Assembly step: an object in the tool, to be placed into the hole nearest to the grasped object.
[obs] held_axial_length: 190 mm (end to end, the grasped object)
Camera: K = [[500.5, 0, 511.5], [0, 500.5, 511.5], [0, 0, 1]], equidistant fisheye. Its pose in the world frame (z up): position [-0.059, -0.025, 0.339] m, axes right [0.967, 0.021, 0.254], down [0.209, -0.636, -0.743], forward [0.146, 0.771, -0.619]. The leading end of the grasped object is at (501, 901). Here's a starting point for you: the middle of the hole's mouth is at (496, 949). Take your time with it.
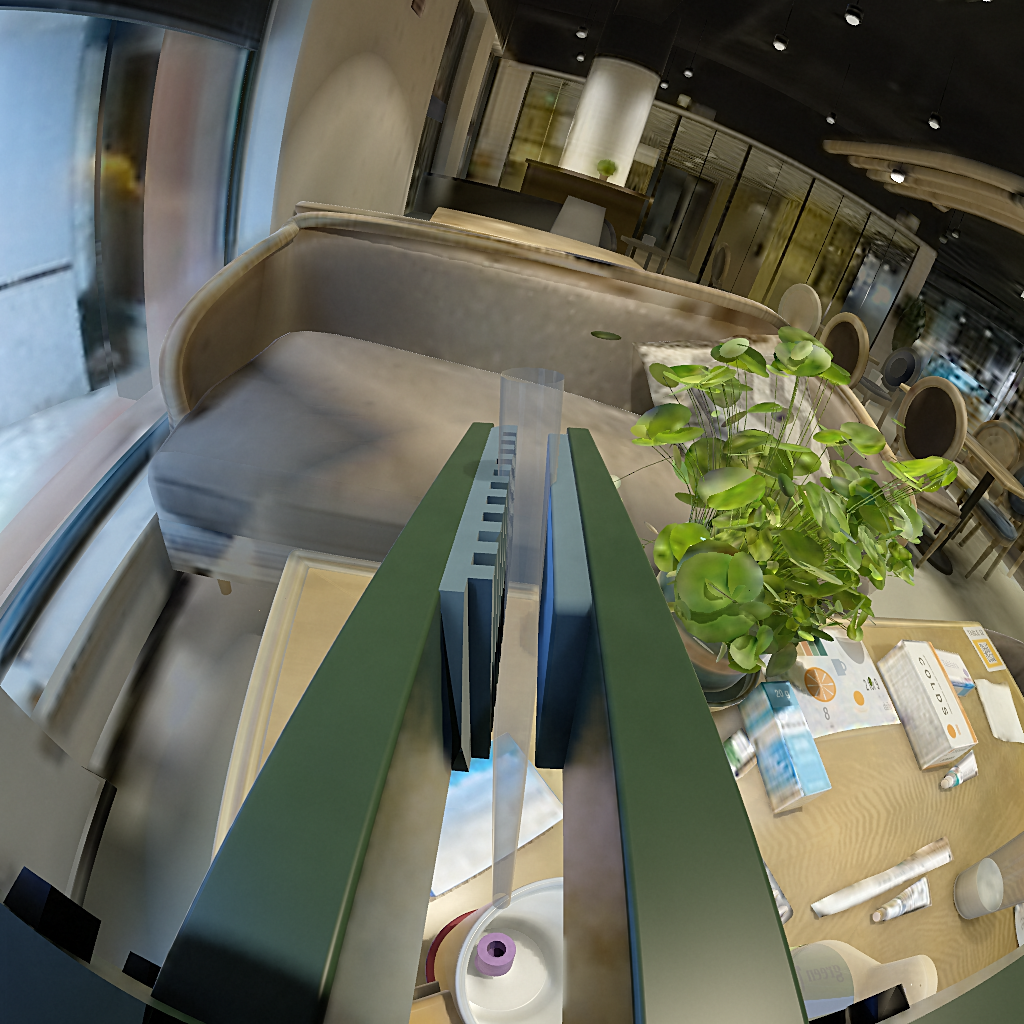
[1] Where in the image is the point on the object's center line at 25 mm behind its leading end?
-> (502, 883)

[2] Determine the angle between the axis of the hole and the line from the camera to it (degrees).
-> 12 degrees

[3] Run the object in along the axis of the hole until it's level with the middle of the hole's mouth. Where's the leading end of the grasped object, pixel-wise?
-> (496, 942)

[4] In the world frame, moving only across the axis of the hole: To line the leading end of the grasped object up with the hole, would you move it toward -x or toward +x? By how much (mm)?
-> -x, 0.2 mm

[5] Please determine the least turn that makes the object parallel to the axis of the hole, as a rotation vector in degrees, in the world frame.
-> [-3, 1, -1]

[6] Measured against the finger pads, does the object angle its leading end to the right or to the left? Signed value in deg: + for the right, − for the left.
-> 0

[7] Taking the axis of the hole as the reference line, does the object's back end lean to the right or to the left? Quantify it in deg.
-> left, 1 degree

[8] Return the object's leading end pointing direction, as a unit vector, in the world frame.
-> [0.22, -0.16, -0.96]

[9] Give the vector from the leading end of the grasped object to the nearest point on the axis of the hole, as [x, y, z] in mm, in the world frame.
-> [-0.2, -3.6, 0.7]

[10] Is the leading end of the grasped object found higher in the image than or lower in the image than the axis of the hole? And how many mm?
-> higher, 3.7 mm

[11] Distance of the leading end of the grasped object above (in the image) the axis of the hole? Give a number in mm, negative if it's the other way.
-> 3.7

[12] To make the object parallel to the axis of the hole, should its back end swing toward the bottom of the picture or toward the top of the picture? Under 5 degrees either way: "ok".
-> ok

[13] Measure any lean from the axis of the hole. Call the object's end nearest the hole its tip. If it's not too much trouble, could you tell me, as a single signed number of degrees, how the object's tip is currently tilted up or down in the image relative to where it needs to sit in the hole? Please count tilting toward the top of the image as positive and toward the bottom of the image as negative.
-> +3°
